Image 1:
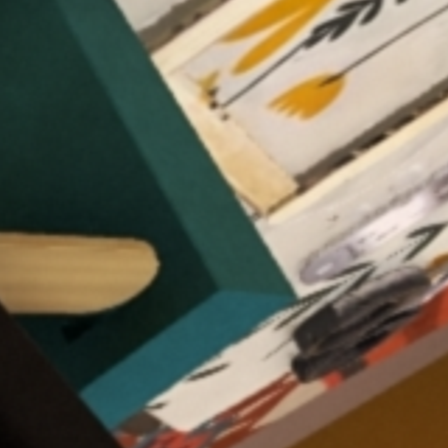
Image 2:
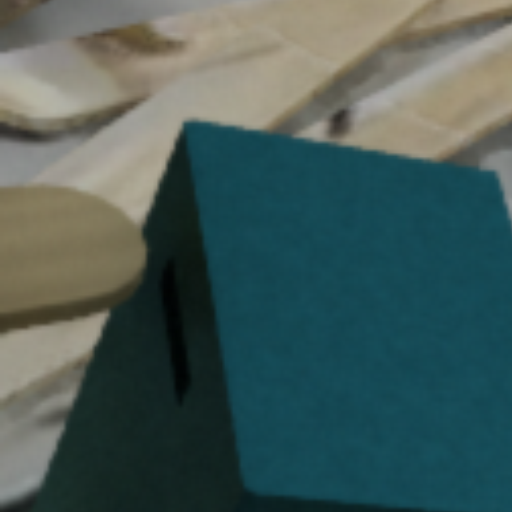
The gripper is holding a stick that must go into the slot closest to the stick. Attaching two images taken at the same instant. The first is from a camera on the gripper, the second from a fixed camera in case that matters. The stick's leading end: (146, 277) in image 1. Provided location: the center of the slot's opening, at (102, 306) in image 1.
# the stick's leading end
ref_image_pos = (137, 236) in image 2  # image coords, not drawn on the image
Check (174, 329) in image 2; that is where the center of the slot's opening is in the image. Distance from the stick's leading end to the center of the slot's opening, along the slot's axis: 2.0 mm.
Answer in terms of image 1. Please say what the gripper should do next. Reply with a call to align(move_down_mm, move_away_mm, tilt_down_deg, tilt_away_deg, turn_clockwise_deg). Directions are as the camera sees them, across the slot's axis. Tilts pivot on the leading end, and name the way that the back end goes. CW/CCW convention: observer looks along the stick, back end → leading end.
align(3.6, 7.0, -3, -20, 1)
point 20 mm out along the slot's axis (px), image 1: (3, 300)
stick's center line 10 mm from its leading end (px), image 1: (77, 275)
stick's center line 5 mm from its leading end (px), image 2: (60, 249)
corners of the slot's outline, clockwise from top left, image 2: (171, 252), (190, 380), (178, 410), (159, 281)
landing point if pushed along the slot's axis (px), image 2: (168, 240)
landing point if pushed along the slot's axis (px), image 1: (155, 278)
